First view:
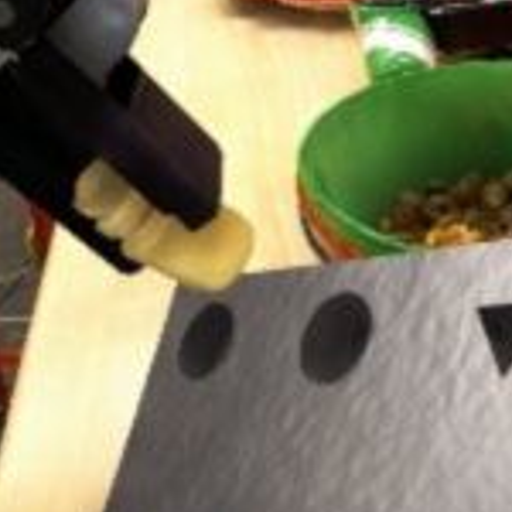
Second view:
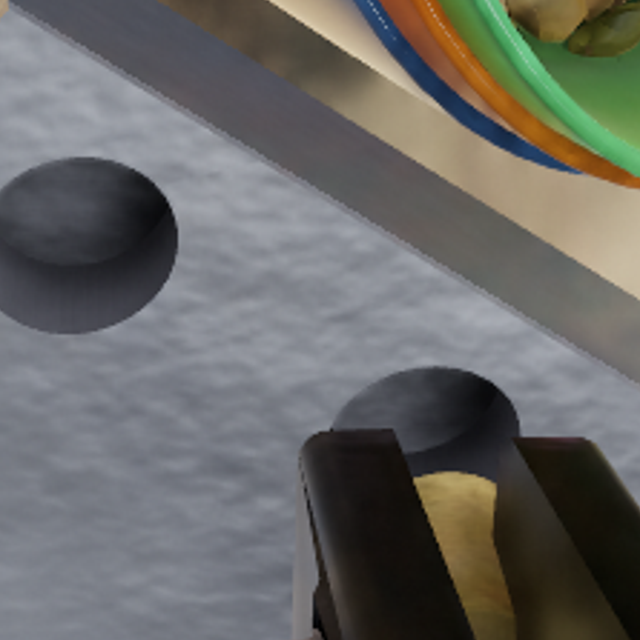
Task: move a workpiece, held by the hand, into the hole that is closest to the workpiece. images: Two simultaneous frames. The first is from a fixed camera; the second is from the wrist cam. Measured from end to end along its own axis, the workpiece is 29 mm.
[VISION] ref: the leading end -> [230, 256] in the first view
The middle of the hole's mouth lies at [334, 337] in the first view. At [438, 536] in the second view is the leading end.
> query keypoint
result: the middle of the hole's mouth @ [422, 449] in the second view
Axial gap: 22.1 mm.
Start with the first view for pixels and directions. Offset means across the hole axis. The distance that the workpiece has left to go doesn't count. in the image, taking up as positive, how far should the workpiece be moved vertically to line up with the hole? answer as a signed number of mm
-3.0 mm
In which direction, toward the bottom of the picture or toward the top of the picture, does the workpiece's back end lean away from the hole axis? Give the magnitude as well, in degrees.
3° down
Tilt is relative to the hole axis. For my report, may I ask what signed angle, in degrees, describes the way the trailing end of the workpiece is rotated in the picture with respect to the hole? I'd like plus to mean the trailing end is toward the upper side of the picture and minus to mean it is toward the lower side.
-3°
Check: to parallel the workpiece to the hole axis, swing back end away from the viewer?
no
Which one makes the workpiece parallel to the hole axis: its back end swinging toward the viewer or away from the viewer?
toward
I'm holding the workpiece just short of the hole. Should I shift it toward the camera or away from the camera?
I should shift it toward the camera.
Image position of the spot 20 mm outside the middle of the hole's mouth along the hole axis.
[255, 292]
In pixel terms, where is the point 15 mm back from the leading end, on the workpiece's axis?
[159, 219]
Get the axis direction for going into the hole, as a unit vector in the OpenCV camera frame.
[0.75, 0.47, 0.46]
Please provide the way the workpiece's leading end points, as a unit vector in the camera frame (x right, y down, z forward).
[0.79, 0.44, 0.43]
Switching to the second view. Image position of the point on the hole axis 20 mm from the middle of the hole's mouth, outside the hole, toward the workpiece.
[449, 606]
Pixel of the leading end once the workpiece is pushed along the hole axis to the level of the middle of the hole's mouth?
[408, 366]
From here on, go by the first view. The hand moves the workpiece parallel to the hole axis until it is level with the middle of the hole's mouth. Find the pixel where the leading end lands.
[316, 307]
